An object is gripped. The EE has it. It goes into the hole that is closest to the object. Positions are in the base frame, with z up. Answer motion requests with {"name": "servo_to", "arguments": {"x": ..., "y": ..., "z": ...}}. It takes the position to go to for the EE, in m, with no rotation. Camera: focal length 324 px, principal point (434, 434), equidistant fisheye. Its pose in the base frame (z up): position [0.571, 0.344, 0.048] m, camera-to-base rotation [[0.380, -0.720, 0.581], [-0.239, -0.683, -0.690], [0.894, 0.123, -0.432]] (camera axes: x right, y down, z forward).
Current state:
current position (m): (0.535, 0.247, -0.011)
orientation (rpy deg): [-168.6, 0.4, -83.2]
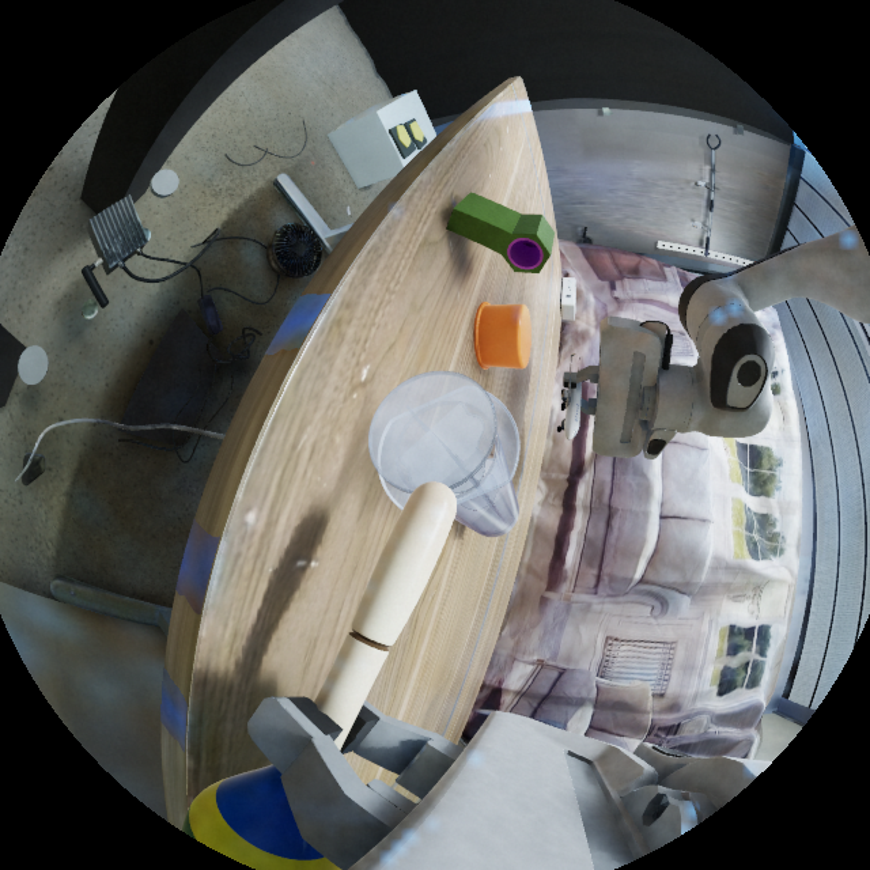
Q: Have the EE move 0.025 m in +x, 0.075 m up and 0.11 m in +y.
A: {"name": "servo_to", "arguments": {"x": 0.560, "y": 0.357, "z": 0.064}}

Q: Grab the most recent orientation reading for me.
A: [-168.6, 0.4, -83.2]

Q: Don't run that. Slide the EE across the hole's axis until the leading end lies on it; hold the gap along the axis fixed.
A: {"name": "servo_to", "arguments": {"x": 0.535, "y": 0.250, "z": -0.010}}
